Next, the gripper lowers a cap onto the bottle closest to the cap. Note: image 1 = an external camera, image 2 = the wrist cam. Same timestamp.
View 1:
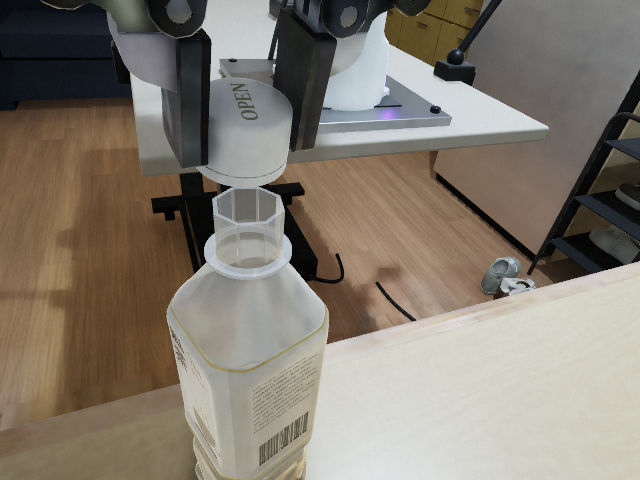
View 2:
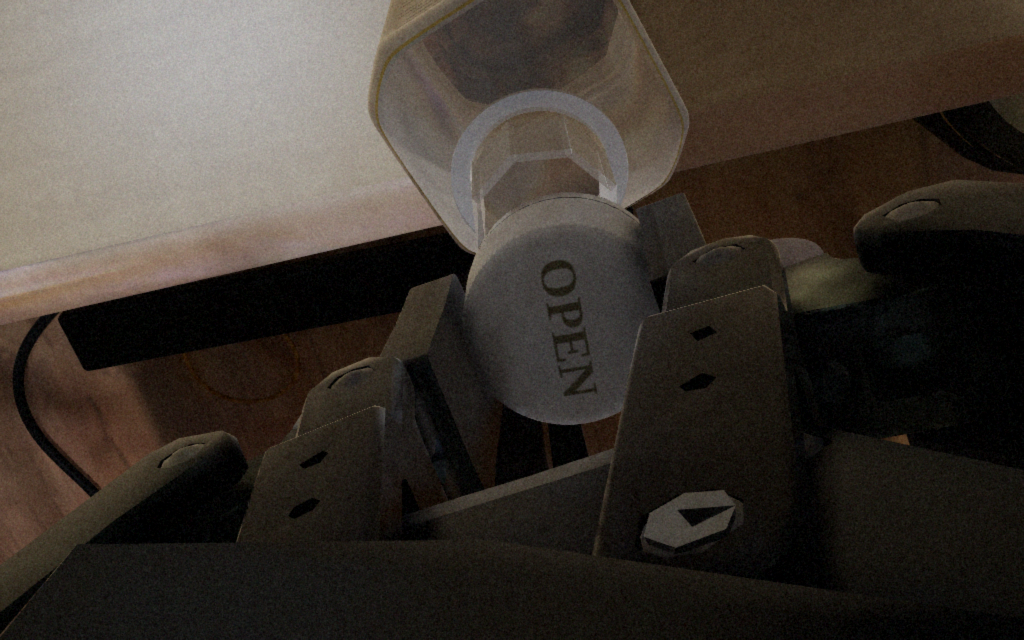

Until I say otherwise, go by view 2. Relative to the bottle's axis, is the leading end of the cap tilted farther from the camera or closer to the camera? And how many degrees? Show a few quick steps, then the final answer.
If it were straight, the cap would be seen about 28° from end-on
It's seen about 16° from end-on
Its tail end leans 28 - 16 = 12° closer to the camera, so its leading end points farther from the camera
Answer: 12 deg farther

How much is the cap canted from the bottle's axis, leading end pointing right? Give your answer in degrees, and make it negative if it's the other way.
3

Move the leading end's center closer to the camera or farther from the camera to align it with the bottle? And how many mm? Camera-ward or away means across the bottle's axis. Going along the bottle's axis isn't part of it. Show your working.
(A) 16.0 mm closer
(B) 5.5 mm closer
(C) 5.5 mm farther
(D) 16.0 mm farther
View 2: leading end at (567, 289), bottle at (545, 220)
View 1: leading end at (240, 157), bottle at (248, 204)
Let g be the gap along the axis, d the offset away from view 2's camera, and s the offset to the right in view 2
s ≈ 1.7 mm
In view 2 it looks 11.3 mm out along the axis: 0.41 g + 0.91 d - 0.01 s = 11.3
In view 1 it looks 15.8 mm out along the axis: 0.84 g + 0.54 d - 0.09 s = 15.8
Solving: g = 15.5 mm, d = 5.5 mm
Answer: B

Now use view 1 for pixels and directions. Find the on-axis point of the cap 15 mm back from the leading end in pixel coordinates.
(243, 118)

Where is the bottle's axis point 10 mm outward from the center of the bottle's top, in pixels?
(248, 179)

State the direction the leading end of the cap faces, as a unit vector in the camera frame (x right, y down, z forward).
[-0.20, 0.65, 0.73]

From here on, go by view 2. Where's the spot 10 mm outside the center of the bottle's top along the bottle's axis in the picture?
(549, 245)

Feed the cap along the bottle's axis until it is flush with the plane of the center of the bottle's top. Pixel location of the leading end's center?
(560, 247)

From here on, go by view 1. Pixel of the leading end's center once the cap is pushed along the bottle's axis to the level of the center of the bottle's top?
(241, 196)

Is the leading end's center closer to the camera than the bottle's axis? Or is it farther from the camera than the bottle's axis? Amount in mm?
5.1 mm farther
